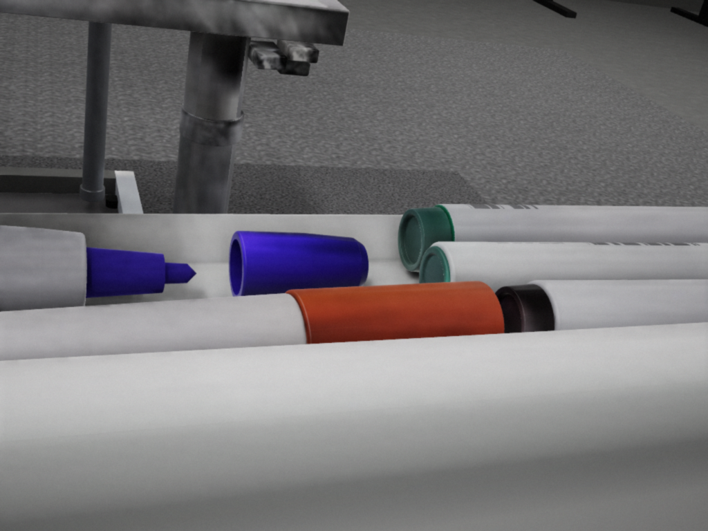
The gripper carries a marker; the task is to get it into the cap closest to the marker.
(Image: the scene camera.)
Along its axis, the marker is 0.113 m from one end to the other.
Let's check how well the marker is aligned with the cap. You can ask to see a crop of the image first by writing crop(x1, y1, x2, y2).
crop(20, 110, 310, 400)
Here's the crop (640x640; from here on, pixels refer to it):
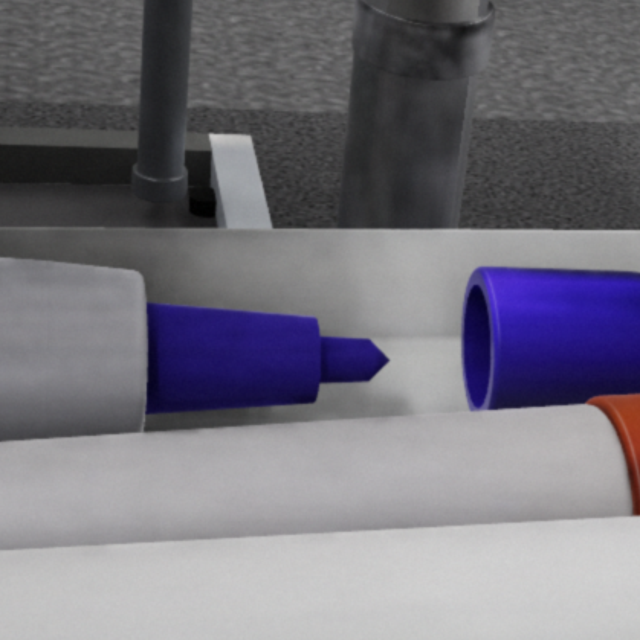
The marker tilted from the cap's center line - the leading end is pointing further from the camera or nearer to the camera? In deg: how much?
1.4 degrees further
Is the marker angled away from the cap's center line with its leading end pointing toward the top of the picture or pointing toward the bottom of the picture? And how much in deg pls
1.6 degrees down
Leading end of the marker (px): (390,360)
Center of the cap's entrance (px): (476,346)
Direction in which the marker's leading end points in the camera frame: [0.93, 0.01, 0.38]
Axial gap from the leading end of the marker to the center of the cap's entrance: 9 mm
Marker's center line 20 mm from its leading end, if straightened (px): (164,364)
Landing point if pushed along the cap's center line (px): (481,358)
